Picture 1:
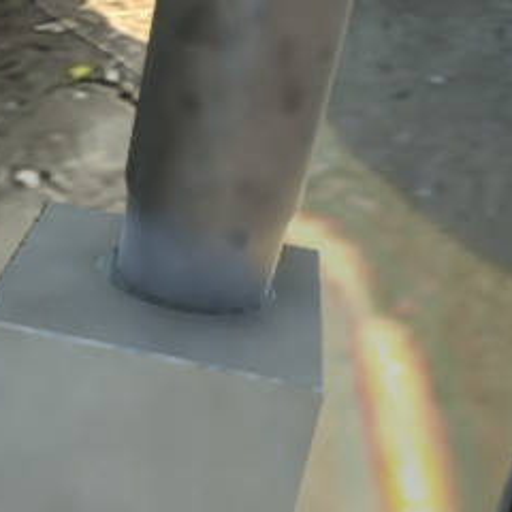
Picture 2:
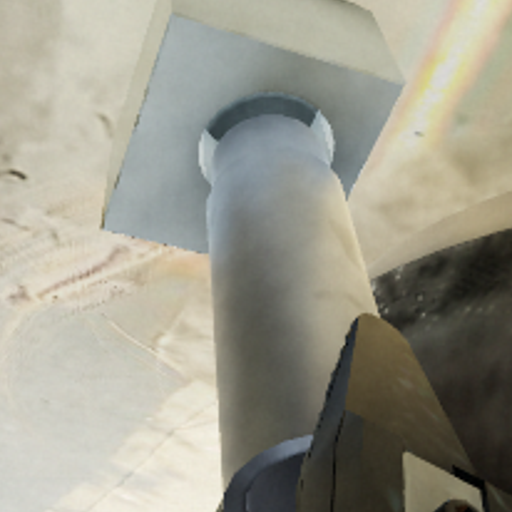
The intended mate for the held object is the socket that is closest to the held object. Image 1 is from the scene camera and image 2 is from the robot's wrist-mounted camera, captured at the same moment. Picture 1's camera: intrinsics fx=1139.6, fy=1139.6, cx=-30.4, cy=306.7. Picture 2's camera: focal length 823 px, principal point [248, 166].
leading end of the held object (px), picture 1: [193, 273]
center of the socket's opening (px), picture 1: [186, 276]
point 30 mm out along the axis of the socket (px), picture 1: [222, 93]
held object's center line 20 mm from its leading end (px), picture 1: [218, 154]
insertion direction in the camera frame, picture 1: [-0.10, 0.90, 0.43]
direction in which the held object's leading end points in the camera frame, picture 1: [-0.11, 0.89, 0.45]
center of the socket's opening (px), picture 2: [266, 152]
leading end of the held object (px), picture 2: [268, 163]
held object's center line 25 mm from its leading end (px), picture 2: [281, 240]
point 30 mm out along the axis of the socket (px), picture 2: [280, 241]
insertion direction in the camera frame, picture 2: [-0.07, -0.55, 0.84]
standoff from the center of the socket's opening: 1 mm
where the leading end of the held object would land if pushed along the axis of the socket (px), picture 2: [268, 160]
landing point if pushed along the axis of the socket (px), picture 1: [191, 281]
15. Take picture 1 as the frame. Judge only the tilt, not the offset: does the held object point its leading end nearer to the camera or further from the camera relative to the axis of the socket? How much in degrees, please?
1° further
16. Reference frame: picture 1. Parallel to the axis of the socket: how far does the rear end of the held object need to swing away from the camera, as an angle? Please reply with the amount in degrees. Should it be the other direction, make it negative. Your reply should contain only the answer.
+1
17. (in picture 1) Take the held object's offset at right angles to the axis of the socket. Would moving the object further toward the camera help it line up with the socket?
No
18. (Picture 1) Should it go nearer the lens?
No
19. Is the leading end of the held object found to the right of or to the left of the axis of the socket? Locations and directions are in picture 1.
right
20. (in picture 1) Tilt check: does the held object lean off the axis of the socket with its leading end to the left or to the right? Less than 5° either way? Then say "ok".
ok
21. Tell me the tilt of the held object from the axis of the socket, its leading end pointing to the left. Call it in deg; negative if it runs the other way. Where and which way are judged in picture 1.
+1
